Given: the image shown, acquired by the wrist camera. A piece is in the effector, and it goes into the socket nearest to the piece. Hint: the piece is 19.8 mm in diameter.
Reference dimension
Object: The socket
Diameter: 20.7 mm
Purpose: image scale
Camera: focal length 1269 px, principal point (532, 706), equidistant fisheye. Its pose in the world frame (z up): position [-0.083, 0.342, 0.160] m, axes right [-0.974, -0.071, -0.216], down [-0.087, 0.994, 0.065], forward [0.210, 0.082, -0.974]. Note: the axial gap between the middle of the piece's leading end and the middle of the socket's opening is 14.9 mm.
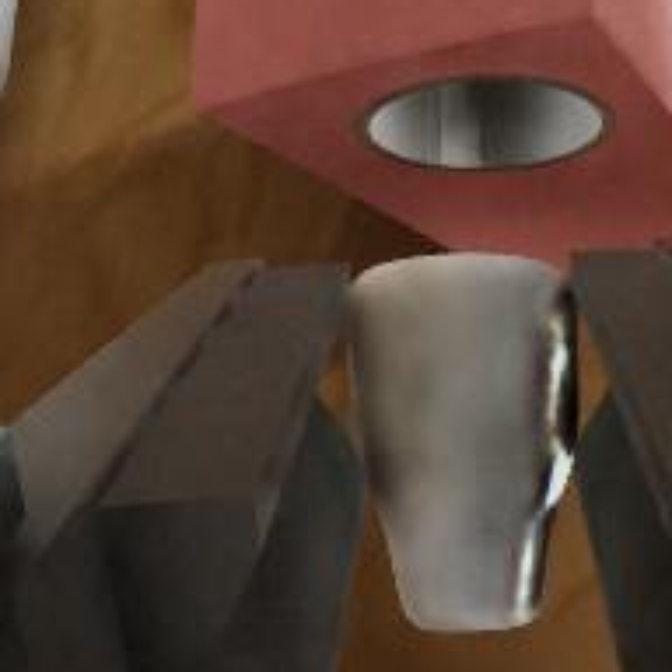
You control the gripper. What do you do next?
Tilt the piece's tail end 2 degrees closer to the camera, pivoting on its leading end. Shift the piece 2.5 mm right and 2.3 mm farther from the camera. Then guide it straight in.
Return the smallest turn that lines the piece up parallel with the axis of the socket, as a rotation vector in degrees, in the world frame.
[2, 0, 1]
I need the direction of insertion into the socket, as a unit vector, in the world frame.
[0.10, -0.99, 0.00]
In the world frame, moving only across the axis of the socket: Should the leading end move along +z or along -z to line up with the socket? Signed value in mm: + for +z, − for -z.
-2.8
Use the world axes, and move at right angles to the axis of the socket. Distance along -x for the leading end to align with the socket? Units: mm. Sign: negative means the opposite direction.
1.8
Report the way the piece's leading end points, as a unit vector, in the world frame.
[0.09, -1.00, 0.04]
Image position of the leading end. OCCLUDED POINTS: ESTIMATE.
(459, 276)
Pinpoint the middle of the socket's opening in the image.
(485, 127)
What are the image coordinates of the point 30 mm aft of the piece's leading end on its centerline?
(467, 626)
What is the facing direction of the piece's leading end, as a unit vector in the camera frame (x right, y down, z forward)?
[-0.02, -0.99, -0.10]
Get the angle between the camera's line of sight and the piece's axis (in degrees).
76 degrees
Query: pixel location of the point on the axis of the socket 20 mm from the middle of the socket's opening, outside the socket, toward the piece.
(490, 339)
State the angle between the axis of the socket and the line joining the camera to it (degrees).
67 degrees
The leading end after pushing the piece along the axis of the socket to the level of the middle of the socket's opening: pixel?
(457, 118)
